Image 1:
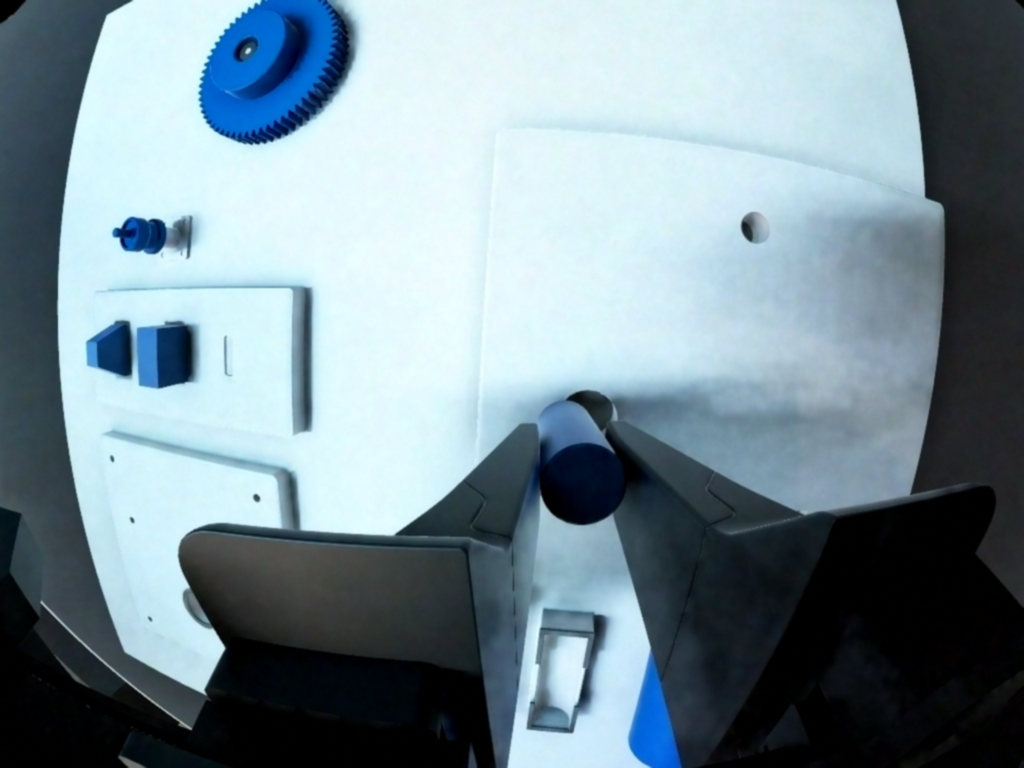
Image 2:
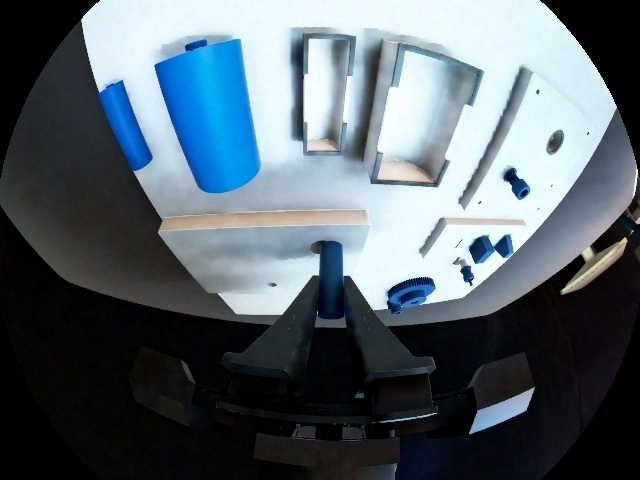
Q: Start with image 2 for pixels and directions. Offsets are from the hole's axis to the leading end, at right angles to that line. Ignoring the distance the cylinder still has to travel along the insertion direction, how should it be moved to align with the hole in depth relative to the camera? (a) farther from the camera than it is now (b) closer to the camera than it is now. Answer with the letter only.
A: a
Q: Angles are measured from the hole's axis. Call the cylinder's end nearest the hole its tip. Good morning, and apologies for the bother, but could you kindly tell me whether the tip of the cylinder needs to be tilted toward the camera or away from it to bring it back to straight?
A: Away
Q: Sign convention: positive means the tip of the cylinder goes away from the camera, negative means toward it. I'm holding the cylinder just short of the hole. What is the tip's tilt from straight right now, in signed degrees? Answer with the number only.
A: -2
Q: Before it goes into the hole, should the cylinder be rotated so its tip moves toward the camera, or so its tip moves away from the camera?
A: It should be rotated so its tip moves away from the camera.
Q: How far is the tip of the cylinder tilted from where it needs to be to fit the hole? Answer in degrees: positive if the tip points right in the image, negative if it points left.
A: +5°
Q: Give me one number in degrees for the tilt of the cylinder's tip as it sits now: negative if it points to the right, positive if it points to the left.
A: -5°
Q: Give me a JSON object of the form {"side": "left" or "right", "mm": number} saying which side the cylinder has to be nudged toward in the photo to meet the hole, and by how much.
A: {"side": "left", "mm": 6}
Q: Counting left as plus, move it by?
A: 6 mm
